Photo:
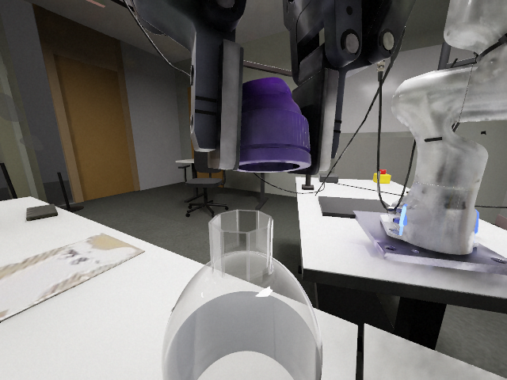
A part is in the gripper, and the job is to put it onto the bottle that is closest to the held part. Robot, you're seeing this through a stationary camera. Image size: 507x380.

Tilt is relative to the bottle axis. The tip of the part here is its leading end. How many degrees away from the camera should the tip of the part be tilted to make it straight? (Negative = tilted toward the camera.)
15°
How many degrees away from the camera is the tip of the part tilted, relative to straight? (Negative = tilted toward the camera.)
-15°
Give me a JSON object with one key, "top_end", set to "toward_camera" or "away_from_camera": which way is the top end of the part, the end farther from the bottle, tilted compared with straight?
{"top_end": "away_from_camera"}
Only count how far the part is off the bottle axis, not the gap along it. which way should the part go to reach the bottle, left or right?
left
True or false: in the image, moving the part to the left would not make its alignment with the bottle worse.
True
